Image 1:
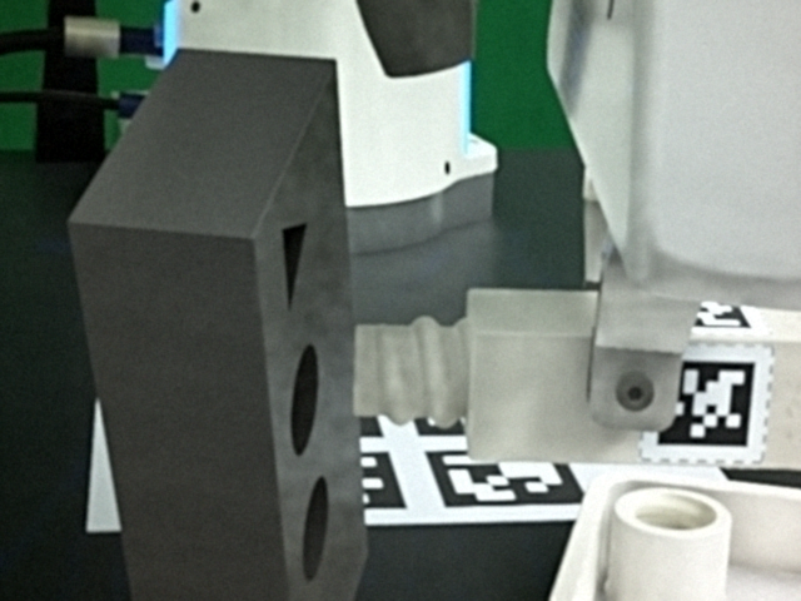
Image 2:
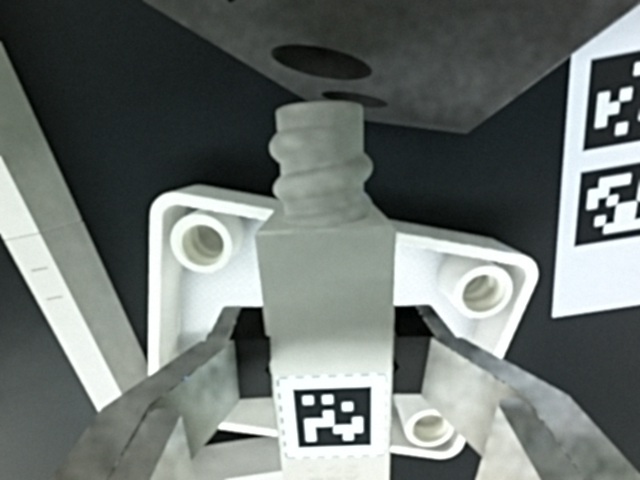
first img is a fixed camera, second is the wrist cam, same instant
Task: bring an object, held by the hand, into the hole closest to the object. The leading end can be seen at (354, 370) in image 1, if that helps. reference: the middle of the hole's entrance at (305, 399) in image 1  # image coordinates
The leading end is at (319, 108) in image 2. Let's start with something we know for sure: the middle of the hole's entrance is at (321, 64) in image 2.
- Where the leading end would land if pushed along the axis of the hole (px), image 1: (306, 365)
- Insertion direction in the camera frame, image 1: [-0.98, -0.09, 0.18]
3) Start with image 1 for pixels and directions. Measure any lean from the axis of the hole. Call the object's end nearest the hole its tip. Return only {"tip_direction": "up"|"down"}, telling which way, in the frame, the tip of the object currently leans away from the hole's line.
{"tip_direction": "down"}
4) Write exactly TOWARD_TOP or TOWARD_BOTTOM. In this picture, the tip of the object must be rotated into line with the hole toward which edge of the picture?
TOWARD_TOP
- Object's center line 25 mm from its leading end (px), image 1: (467, 373)
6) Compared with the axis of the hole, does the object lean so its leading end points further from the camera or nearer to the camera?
Nearer
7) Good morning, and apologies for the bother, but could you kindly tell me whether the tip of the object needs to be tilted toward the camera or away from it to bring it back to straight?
Away
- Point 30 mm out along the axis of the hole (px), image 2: (304, 186)
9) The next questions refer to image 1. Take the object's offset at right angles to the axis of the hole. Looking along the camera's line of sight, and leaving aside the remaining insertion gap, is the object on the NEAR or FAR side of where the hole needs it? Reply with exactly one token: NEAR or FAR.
NEAR
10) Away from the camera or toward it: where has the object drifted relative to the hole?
Toward it
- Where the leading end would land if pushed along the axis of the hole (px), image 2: (327, 55)
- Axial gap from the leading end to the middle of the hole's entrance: 10.8 mm
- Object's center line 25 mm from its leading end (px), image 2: (324, 214)
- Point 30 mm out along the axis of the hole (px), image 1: (437, 414)
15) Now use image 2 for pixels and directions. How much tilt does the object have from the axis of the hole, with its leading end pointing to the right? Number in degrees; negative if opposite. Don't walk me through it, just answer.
-12
